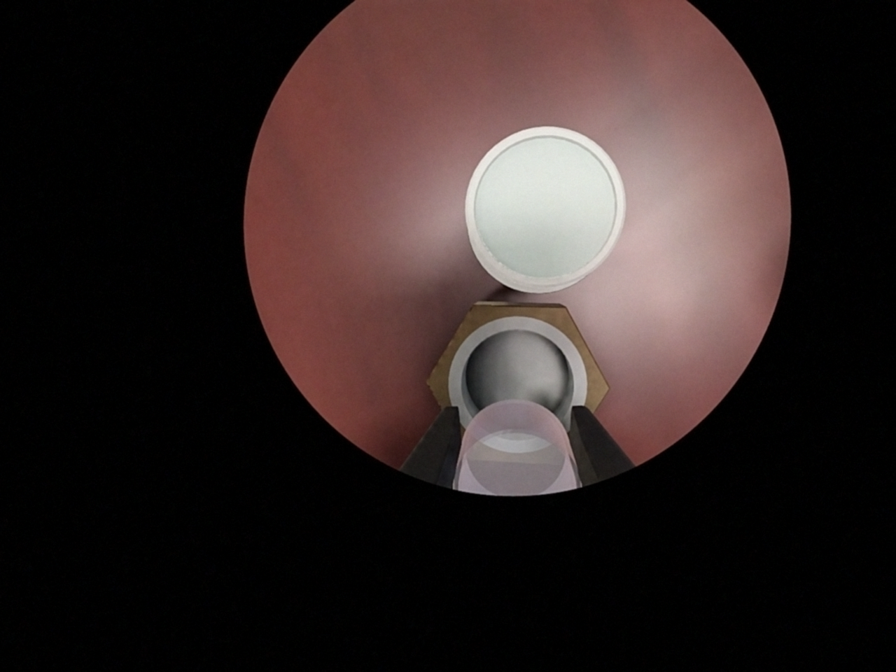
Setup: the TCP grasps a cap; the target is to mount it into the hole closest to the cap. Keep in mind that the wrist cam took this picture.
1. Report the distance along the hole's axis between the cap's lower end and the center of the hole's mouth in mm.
Hard to tell from nearly end-on: roughly 0 to 14 mm. A side view would help.
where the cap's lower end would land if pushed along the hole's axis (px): (515, 441)
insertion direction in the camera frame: [0.10, -0.08, 0.99]
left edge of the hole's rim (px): (460, 384)
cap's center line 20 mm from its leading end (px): (516, 483)

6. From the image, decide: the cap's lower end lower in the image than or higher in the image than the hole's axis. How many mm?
lower, 14 mm

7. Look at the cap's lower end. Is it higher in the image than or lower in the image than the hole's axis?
lower

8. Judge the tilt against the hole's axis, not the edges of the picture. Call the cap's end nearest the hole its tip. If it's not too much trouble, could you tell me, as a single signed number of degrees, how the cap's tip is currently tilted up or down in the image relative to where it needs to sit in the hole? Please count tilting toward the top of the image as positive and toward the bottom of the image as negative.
+3°
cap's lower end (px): (515, 451)
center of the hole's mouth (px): (517, 385)
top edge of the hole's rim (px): (517, 329)
